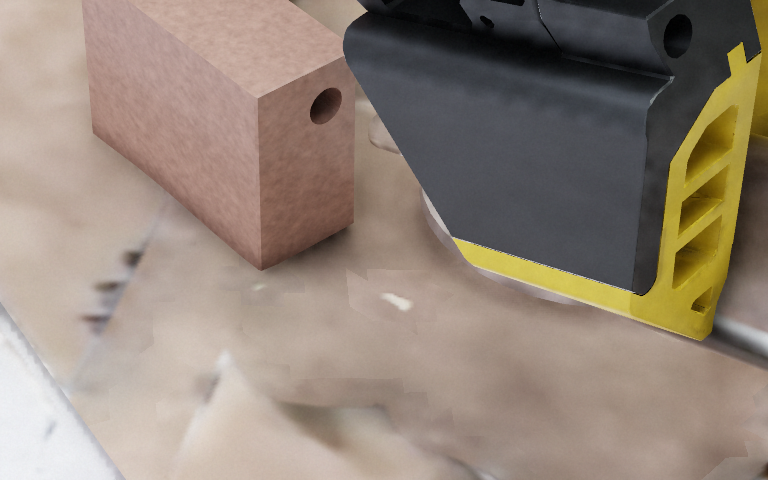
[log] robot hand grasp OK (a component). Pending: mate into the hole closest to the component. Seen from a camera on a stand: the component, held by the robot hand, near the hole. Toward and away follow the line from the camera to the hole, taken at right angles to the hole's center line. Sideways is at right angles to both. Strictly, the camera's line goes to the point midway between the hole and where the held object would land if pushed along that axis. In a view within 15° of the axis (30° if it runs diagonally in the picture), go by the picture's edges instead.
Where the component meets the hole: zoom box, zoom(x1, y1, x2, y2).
zoom(280, 60, 430, 210)
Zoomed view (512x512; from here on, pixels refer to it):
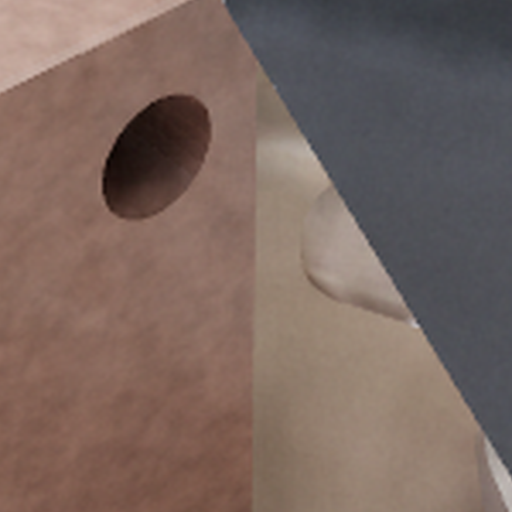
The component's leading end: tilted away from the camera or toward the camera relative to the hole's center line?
away
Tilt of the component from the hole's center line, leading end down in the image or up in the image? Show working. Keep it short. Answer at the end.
Leading end at (342, 236)
10 mm back along its center line: (473, 278)
If it were straight, that would be at (463, 325)
The difference has a component of 43.8 px up in the image
At about 18.64 px/mm, that's 43.8 / 18.64 = 2.3 mm
Its rear end leans asin(2.3 / 10) = 13° that way, so its leading end points down in the image
=> down
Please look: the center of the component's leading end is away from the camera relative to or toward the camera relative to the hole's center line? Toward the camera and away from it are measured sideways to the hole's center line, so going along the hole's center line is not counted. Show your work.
Leading end at (342, 236), hole at (156, 157)
Gap along the axis ≈ 7.1 mm
Pushed straight in, it lands at (258, 173)
Its miss has a component of 91.3 px away from the camera
Scale that way ≈ 11.07 px/mm
Offset = 91.3 / 11.07 = 8.2 mm
=> away
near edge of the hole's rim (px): (121, 131)
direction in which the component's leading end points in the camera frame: [-0.70, -0.26, 0.66]
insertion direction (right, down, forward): [-0.65, -0.51, 0.56]
